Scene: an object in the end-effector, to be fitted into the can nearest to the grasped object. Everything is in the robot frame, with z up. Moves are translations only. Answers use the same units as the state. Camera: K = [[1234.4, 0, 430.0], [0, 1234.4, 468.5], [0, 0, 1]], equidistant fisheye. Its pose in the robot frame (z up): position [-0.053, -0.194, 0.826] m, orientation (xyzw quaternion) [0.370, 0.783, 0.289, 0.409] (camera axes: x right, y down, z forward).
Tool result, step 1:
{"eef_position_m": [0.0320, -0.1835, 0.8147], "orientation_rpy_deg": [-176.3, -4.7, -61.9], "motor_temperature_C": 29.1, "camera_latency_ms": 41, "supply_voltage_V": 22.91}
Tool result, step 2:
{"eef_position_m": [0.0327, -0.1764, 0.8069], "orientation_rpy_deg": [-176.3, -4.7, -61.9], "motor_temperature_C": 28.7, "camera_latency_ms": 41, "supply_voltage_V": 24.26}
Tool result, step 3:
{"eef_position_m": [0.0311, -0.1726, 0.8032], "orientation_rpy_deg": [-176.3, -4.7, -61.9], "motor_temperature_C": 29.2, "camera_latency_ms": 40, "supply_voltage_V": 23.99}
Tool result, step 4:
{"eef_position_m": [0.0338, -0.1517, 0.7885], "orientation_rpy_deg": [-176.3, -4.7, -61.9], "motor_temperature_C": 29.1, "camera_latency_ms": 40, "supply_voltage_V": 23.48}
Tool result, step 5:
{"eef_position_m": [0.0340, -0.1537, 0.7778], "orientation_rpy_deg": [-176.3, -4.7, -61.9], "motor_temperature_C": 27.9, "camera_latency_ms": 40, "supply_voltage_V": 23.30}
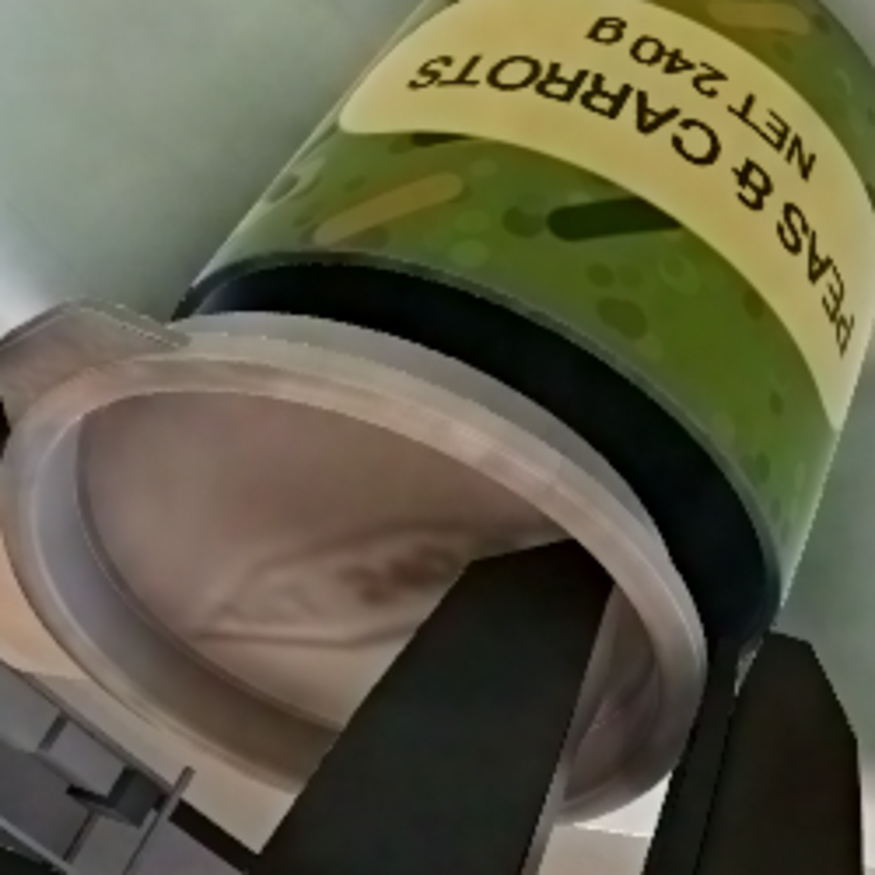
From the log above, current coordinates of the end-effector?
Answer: [0.0340, -0.1537, 0.7778]
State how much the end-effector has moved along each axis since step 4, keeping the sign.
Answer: [0.0002, -0.0020, -0.0107]
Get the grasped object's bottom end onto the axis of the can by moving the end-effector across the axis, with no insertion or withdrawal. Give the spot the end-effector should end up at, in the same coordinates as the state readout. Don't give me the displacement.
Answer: [0.0322, -0.1490, 0.7778]
